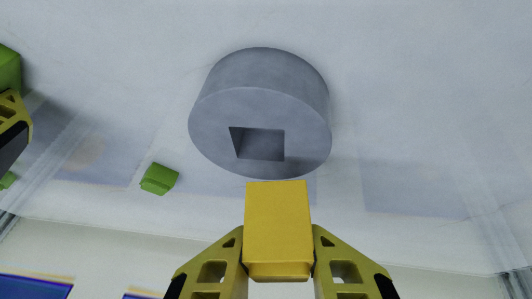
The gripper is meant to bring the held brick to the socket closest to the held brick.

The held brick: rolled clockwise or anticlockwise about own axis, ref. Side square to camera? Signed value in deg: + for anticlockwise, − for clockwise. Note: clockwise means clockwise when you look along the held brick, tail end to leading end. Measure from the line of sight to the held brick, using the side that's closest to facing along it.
2
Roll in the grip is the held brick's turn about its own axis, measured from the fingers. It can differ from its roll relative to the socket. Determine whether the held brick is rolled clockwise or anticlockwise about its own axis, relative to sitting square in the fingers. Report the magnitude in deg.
anticlockwise, 1°
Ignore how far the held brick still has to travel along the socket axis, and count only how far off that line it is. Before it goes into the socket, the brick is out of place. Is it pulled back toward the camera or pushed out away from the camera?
Pushed out
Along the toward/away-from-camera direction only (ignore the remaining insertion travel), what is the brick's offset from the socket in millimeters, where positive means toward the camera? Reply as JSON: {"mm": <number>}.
{"mm": -4.4}
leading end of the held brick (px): (277,193)
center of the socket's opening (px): (258,145)
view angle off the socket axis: 53°
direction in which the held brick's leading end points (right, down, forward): [0.00, -0.81, 0.59]
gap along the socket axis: 29.1 mm
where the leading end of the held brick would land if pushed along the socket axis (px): (281,153)
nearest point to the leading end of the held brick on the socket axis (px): (250,185)
